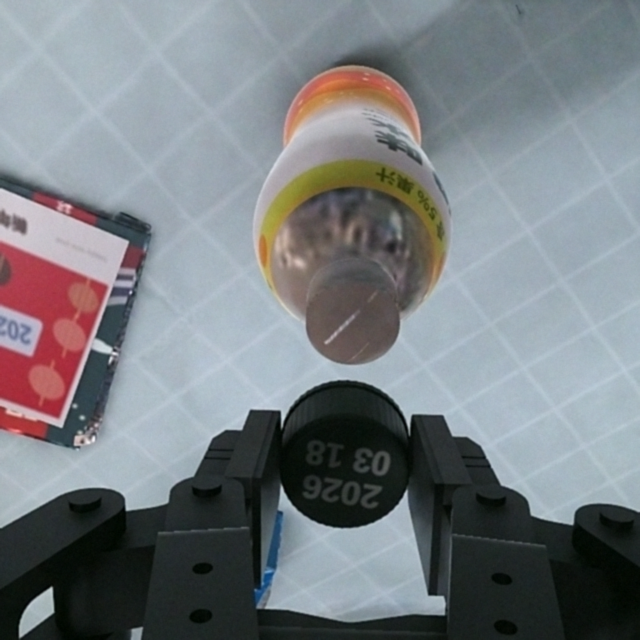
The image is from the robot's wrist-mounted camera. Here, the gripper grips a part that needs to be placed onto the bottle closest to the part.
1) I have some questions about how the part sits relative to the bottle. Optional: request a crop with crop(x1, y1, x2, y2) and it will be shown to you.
crop(130, 230, 480, 580)
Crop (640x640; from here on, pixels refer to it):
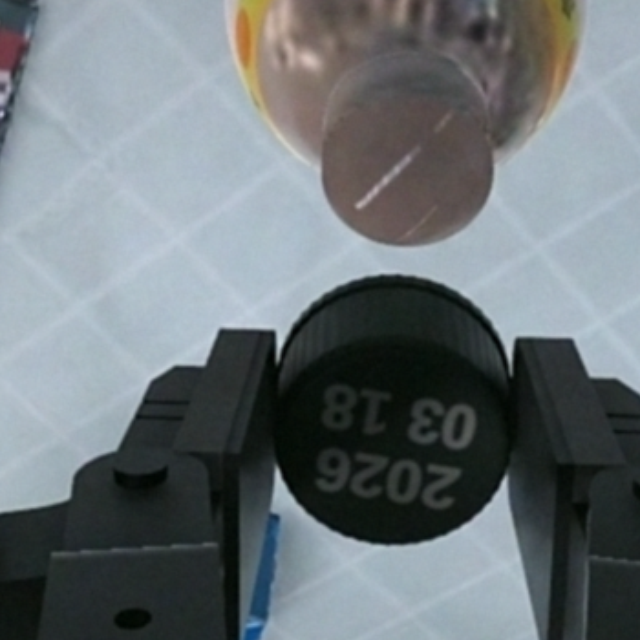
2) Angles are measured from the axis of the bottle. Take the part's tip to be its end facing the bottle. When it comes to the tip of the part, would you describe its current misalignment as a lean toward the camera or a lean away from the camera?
Away
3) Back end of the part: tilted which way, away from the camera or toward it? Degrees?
Toward the camera, 11°
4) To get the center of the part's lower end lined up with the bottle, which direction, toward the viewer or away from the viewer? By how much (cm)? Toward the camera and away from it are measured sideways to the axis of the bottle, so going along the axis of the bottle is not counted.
Toward, 1.49 cm
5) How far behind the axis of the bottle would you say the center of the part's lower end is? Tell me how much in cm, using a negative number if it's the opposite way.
+1.49
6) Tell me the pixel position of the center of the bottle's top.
x=407, y=174
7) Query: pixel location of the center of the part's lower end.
x=393, y=380
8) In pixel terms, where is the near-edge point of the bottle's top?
x=406, y=96
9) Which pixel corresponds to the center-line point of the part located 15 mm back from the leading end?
x=392, y=441
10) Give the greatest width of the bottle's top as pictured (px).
173 px
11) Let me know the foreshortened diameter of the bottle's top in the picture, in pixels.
148 px
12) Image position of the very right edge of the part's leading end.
x=510, y=379
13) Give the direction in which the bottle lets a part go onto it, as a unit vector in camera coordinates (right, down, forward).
[0.03, -0.50, 0.87]
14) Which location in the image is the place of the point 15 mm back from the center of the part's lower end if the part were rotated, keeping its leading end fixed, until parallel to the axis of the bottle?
x=392, y=460
